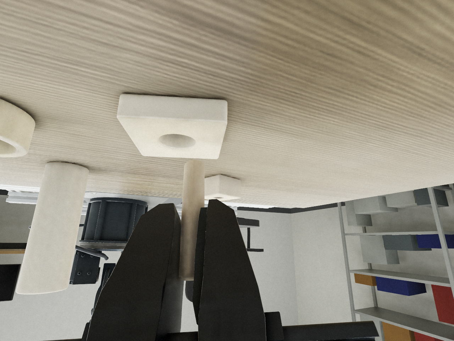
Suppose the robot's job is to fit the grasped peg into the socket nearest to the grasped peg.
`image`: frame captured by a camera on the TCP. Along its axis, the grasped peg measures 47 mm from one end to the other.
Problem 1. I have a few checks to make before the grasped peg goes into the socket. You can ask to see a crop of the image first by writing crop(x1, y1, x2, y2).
crop(100, 100, 270, 270)
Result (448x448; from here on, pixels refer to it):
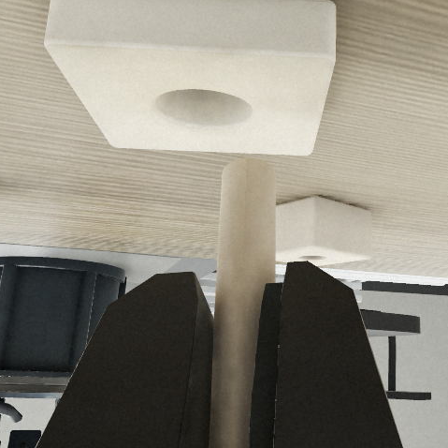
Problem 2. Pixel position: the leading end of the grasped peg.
[249, 171]
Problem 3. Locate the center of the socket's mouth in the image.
[204, 111]
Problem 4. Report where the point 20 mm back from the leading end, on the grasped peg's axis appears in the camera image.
[246, 280]
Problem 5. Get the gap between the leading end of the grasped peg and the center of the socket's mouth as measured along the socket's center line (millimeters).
12.9 mm
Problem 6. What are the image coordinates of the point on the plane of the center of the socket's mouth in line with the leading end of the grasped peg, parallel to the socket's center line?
[252, 100]
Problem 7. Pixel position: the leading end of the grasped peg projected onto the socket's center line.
[199, 179]
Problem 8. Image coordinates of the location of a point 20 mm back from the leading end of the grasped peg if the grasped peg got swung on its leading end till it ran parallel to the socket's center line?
[243, 290]
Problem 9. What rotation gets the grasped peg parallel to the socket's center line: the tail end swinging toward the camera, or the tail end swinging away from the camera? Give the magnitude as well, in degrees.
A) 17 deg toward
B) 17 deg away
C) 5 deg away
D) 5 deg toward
B
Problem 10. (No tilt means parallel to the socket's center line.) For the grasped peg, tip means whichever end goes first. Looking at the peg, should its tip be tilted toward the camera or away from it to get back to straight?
toward
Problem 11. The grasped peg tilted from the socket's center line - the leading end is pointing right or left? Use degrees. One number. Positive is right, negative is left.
0
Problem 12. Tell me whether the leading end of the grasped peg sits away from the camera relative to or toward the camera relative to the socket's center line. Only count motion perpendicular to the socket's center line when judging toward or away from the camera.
toward
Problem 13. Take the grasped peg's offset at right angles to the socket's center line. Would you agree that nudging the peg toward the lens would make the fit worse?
Yes
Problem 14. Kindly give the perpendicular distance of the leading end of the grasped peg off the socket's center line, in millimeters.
10.6 mm
